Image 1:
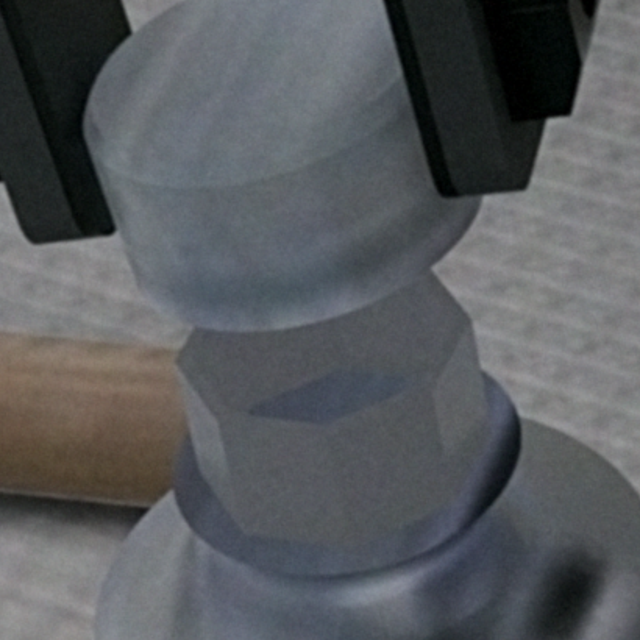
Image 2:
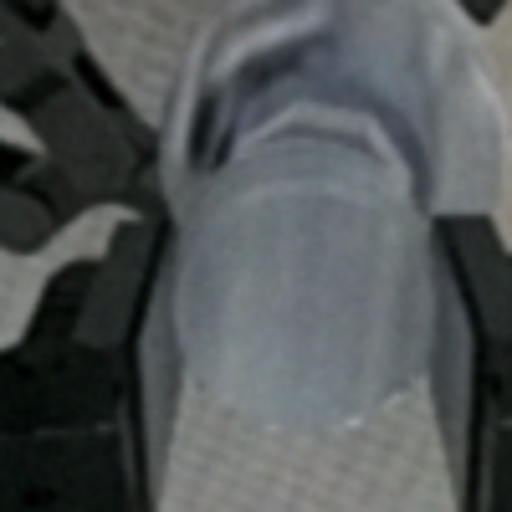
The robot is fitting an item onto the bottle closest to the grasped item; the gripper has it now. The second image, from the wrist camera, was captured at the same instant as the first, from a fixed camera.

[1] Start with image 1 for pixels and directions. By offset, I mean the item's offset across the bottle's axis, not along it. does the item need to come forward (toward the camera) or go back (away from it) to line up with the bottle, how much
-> forward, 2.5 mm
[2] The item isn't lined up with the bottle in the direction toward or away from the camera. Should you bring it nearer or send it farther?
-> Nearer
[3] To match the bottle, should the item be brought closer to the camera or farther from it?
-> Closer
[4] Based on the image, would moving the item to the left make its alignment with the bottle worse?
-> No
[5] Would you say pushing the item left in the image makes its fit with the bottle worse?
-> No
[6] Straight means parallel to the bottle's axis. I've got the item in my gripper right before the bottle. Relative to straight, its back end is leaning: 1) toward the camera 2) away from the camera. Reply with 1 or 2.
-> 2
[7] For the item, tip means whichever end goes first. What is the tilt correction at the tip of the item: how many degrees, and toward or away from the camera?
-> 5° away from the camera
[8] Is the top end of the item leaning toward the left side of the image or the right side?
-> Left side
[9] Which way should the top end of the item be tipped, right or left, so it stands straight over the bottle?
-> It should be tipped right.
